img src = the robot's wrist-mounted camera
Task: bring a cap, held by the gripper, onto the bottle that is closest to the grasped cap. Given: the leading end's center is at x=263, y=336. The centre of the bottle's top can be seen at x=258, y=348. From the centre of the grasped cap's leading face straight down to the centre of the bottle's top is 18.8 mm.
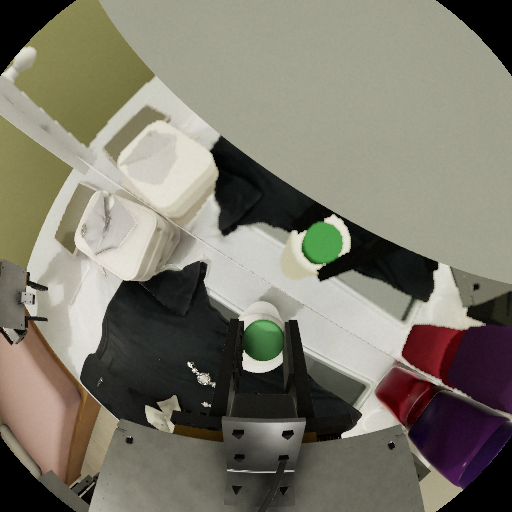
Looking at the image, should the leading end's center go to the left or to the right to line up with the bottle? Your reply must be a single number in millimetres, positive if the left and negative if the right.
+4.7

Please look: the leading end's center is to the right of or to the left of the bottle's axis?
right

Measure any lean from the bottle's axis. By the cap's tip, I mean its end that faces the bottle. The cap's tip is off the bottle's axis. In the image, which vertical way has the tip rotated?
Down

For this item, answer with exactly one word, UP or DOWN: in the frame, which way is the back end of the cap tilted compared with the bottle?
UP

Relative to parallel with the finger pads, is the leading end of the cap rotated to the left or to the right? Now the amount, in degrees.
0.5° right

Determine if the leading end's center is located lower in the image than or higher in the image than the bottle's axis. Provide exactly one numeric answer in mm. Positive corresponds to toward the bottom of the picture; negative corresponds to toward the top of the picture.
-16.2

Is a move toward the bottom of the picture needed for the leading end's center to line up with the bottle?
yes

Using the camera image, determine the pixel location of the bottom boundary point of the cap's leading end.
x=263, y=354

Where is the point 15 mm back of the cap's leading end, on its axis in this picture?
x=263, y=339

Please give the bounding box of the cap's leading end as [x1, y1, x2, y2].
[244, 318, 281, 354]

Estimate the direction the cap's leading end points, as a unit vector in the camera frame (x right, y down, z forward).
[0.03, 0.25, 0.97]

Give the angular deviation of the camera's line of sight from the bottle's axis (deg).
16.4

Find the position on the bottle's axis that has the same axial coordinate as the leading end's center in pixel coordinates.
x=257, y=354

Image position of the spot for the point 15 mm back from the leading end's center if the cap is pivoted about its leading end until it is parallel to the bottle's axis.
x=263, y=341

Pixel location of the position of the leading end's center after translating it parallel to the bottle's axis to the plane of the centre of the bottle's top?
x=263, y=332
